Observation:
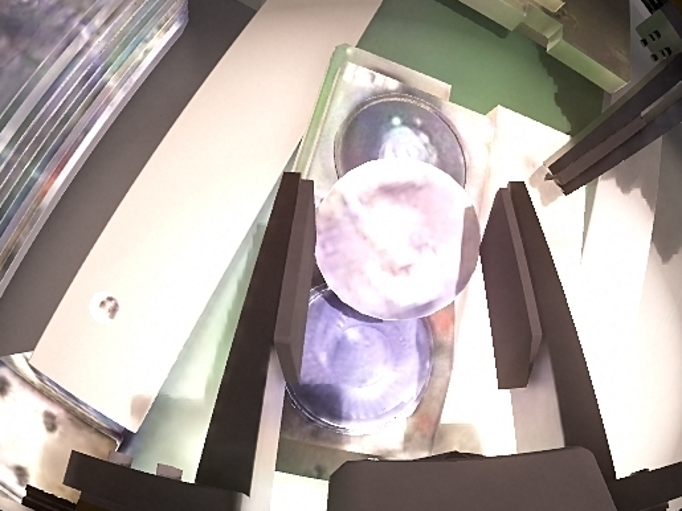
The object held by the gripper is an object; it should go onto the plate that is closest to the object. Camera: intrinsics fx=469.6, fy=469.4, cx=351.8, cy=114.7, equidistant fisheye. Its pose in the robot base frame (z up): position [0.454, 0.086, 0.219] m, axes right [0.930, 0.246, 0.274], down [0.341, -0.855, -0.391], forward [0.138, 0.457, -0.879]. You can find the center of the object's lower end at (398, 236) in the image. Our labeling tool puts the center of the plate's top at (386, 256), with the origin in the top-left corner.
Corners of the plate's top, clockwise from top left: (343, 58), (496, 118), (430, 462), (230, 426)
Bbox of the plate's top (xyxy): [230, 58, 496, 462]
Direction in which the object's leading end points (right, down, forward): [0.01, 0.44, 0.90]
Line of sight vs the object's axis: 12°
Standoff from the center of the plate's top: 0.0226 m
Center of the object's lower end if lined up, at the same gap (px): (415, 246)
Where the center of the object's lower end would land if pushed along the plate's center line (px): (371, 247)
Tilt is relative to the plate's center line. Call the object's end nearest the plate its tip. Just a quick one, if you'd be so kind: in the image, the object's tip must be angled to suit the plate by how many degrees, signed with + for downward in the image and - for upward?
-8°
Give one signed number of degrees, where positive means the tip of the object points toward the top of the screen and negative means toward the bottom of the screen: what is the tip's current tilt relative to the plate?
-8
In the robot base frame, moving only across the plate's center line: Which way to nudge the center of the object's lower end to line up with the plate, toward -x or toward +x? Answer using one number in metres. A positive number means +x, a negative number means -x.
0.0054
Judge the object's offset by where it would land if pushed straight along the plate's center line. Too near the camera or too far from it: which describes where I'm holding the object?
Too near the camera.
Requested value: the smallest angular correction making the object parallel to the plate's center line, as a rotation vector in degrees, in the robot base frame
[-2, 16, 0]
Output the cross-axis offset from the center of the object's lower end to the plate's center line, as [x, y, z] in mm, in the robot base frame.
[5.4, -1.4, 0.0]
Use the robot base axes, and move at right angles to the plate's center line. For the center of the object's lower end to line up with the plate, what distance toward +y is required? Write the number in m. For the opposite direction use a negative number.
-0.0014
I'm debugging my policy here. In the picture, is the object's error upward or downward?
Upward
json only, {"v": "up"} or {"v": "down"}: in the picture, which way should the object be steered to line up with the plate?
{"v": "down"}
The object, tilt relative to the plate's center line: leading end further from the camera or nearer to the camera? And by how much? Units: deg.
Further, 15°
